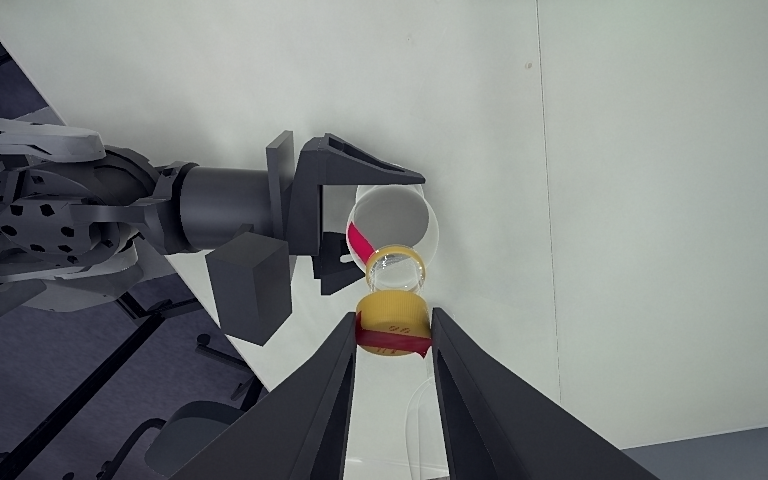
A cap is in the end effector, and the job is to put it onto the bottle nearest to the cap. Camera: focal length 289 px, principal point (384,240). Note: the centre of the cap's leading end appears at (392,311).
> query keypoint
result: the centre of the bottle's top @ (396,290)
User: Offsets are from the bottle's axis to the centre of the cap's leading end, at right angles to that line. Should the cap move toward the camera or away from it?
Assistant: away

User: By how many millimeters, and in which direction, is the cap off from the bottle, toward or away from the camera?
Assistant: 4.9 mm toward the camera

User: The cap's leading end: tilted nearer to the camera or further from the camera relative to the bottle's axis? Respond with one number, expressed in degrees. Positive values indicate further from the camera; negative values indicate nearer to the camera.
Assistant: -16

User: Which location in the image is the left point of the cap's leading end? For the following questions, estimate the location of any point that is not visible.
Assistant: (356,312)

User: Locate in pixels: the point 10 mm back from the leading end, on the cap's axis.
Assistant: (392,333)

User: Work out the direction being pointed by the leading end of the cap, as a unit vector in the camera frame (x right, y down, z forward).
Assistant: [0.00, -0.69, 0.72]

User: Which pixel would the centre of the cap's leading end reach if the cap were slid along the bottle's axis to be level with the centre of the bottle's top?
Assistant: (391,282)
